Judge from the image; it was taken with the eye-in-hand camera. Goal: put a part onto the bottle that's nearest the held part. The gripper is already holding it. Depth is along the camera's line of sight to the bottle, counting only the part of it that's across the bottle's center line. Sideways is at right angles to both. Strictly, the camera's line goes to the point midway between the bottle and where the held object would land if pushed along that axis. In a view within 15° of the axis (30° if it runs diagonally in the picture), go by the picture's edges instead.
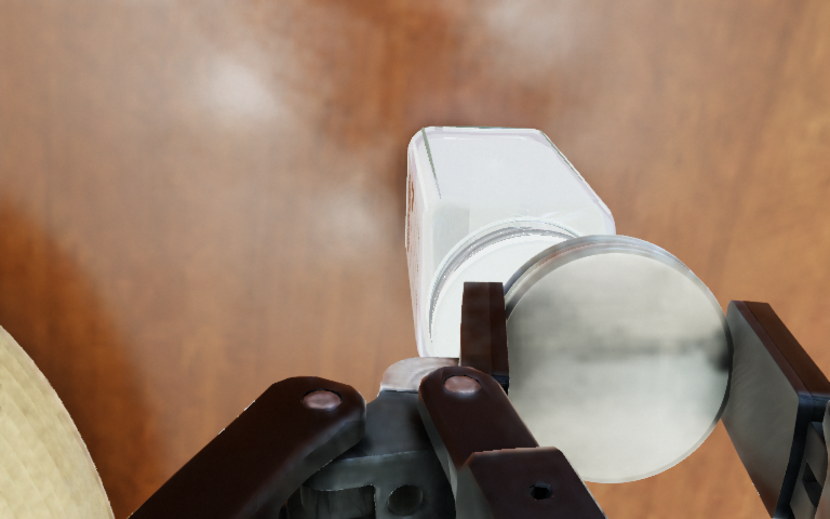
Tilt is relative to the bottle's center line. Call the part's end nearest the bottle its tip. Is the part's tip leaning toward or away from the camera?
It's leaning away from the camera.
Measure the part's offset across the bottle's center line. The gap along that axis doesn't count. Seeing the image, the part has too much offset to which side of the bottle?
The right
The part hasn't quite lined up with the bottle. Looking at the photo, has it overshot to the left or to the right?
It has overshot to the right.
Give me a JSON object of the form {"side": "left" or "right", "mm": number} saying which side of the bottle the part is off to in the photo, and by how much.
{"side": "right", "mm": 10}
